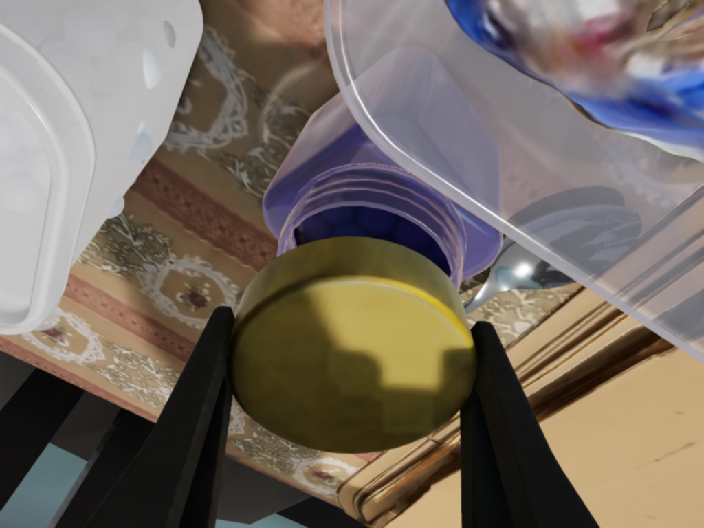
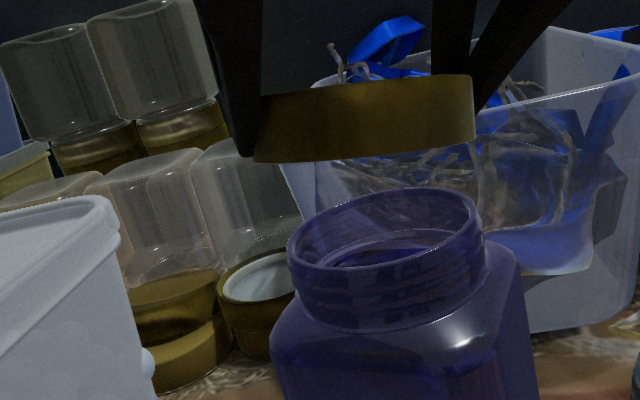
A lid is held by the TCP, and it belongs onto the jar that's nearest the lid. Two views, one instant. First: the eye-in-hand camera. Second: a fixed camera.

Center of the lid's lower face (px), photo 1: [351, 332]
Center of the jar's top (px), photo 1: [364, 278]
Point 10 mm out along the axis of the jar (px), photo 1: [357, 303]
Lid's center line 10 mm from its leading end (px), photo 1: [351, 361]
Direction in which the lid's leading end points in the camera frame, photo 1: [0.00, -0.57, 0.82]
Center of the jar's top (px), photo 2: [378, 222]
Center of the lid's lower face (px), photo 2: [362, 149]
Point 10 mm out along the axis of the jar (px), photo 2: [370, 188]
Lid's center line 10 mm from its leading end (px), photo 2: [358, 110]
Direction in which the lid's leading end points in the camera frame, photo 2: [0.11, 0.98, 0.14]
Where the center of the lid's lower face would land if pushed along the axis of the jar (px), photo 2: [379, 221]
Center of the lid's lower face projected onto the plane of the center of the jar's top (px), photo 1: [366, 277]
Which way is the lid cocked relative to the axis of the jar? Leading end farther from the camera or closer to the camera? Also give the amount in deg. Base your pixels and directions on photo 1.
9 deg farther
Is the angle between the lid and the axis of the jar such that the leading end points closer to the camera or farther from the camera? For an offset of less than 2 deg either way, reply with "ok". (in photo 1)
Farther
